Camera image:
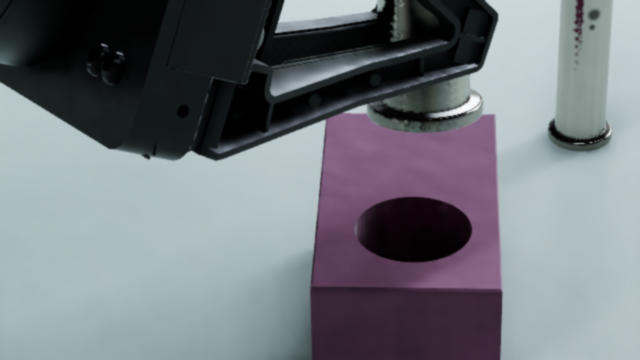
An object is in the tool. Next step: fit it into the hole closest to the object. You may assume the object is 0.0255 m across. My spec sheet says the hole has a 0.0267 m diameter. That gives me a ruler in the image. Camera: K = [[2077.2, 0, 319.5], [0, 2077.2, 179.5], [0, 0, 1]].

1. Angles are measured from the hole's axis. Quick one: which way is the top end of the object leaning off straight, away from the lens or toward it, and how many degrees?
Away from the lens, 11°
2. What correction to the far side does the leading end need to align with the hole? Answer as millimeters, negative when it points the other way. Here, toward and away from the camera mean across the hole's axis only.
2.5
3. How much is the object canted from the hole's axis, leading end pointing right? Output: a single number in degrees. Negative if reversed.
1
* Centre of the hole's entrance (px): (413, 228)
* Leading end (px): (424, 113)
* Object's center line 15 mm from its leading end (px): (423, 48)
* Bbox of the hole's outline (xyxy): [355, 196, 471, 262]
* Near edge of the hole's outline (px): (413, 262)
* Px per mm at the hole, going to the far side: 2.5
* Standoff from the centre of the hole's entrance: 32.2 mm
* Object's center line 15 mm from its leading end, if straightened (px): (425, 53)
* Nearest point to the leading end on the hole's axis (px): (413, 107)
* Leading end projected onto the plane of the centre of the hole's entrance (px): (424, 235)
